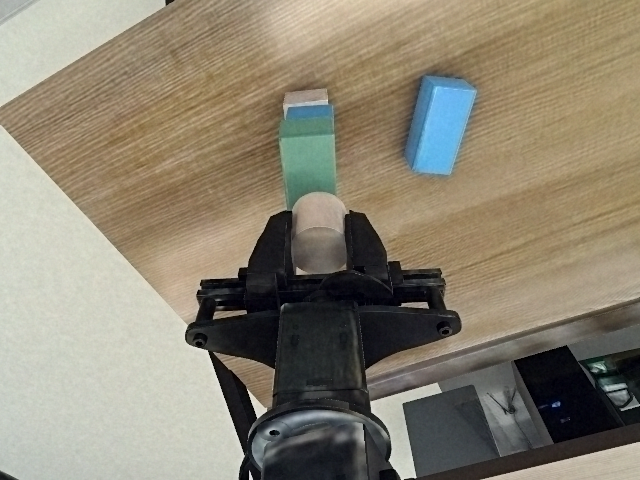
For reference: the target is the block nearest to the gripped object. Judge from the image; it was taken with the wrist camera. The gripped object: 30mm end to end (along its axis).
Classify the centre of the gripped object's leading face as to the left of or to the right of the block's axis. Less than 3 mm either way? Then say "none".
right

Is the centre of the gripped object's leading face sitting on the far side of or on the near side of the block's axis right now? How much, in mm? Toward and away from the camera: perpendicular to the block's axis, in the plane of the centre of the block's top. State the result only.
far side, 1.4 mm
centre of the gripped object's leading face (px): (319,215)
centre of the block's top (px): (310,187)
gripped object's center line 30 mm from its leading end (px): (319,251)
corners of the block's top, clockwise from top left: (278,137), (334,133), (338,231), (289,233)
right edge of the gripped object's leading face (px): (346,215)
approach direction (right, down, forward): [-0.01, -0.57, 0.82]
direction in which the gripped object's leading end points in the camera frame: [-0.01, -0.61, 0.79]
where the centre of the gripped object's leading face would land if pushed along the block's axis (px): (318,189)
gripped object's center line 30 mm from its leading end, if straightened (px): (319,249)
